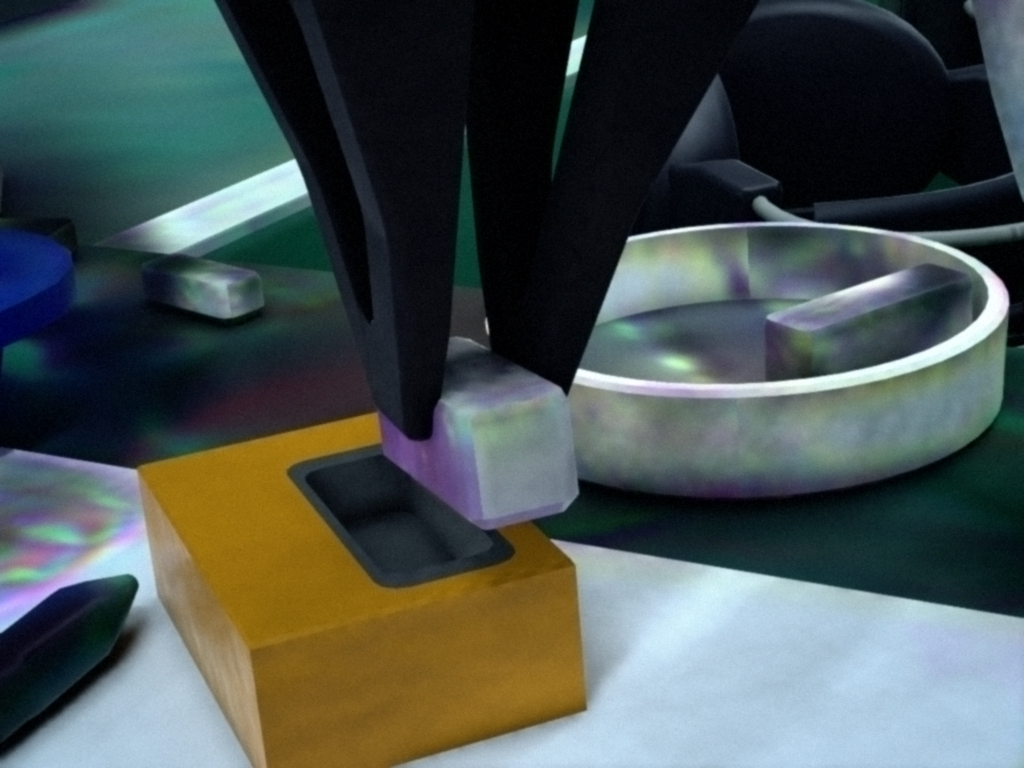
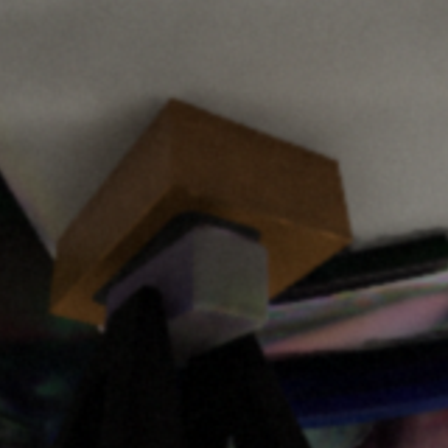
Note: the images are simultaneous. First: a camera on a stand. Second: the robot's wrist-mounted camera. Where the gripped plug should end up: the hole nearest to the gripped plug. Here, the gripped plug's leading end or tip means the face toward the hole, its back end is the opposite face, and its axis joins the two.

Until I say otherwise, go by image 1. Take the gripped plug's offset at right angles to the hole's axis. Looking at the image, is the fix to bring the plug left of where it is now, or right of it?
The fix is to bring it left.
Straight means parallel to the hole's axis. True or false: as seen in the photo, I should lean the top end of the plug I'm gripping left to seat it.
False
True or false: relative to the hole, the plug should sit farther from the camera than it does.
True
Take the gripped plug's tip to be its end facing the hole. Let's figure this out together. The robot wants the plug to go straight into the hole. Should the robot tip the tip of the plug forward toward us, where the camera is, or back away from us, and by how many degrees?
Back away from us, 6 degrees.
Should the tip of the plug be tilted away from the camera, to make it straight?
Yes
